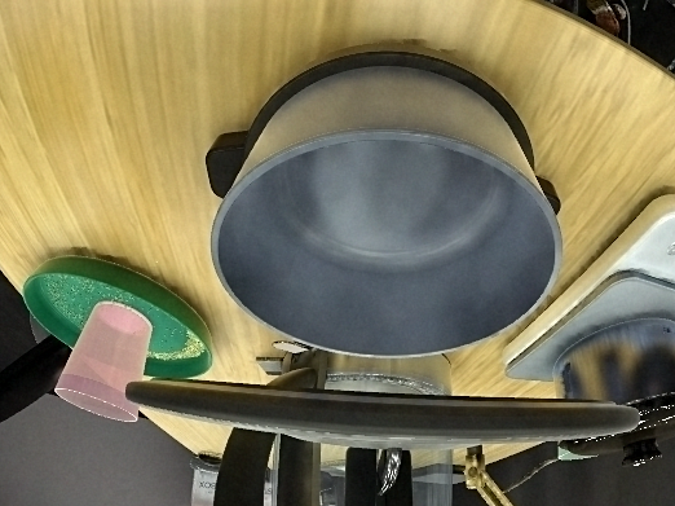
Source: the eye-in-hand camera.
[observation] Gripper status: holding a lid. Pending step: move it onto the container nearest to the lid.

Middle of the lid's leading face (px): (382, 406)
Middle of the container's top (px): (386, 285)
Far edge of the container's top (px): (384, 359)
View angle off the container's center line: 55 degrees
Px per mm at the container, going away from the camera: 1.7
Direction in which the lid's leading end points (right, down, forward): [0.05, -0.96, 0.27]
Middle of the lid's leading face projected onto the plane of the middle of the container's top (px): (385, 258)
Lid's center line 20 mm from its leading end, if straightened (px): (380, 484)
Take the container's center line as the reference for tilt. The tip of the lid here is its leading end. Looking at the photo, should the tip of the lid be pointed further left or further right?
It should be pointed further left.
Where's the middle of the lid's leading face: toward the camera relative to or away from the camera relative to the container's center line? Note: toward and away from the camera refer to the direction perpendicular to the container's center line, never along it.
Toward
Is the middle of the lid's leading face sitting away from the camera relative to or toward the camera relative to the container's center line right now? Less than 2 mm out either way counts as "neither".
Toward
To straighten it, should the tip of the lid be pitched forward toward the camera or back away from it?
The tip should be pitched back away from the camera.
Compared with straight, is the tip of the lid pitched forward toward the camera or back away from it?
The tip is pitched forward toward the camera.
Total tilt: 16 degrees
